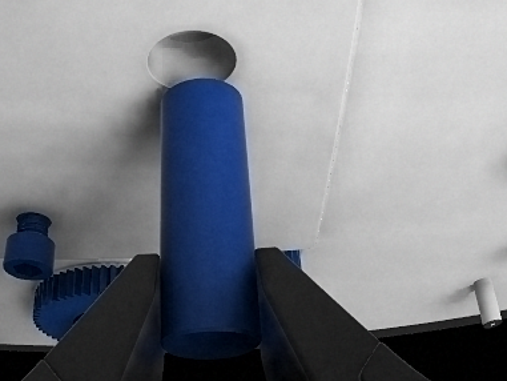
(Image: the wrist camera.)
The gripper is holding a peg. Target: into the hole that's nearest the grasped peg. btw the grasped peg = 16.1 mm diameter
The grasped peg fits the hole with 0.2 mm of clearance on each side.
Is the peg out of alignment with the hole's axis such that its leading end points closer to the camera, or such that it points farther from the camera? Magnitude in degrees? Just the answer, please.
closer, 2°
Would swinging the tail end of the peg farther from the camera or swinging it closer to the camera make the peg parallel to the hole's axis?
closer
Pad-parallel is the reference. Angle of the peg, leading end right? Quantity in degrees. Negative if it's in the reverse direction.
1
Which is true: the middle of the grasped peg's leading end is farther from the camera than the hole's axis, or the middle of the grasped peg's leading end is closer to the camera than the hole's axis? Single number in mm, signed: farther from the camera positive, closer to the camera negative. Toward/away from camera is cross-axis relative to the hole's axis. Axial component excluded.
8.7
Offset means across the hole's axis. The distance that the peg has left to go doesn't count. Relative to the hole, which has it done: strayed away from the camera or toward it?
away
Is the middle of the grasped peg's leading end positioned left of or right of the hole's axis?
right
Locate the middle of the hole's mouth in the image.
(191, 62)
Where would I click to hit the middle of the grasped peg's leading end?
(201, 102)
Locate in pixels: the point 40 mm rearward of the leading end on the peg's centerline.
(209, 292)
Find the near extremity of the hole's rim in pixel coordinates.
(190, 31)
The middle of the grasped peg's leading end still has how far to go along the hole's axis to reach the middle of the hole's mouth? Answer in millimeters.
2.7 mm
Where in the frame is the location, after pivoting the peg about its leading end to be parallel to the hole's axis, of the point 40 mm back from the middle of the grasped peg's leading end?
(210, 288)
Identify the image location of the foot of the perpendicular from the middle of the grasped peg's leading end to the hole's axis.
(192, 73)
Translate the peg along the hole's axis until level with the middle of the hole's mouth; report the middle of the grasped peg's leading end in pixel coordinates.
(201, 91)
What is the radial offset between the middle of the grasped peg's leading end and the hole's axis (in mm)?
8.9 mm
